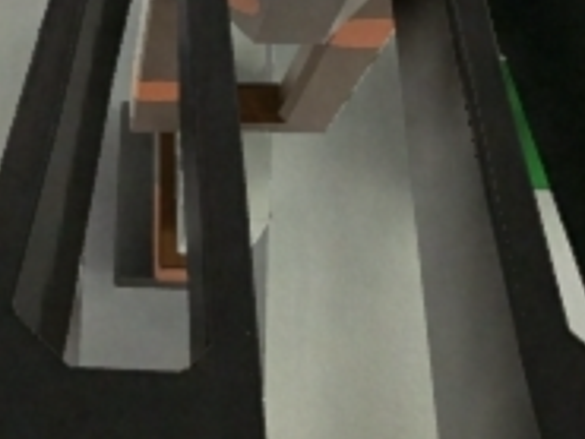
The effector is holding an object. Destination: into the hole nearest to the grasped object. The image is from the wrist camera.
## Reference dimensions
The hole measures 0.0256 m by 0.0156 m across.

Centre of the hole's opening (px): [172, 195]
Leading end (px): [191, 205]
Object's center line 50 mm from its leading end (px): [221, 131]
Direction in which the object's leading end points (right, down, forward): [-0.02, 0.34, 0.94]
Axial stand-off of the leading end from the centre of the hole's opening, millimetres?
Can't tell exactly from nearly end-on: roughly 0 to 21 mm. A look from the side would help.
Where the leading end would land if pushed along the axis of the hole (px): [186, 203]
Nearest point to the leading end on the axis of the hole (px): [177, 196]
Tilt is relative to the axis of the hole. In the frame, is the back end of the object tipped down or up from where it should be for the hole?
up
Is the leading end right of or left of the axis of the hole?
Right
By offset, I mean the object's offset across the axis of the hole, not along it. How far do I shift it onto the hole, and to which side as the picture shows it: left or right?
1.9 mm to the left
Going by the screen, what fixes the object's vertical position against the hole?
Bring it higher
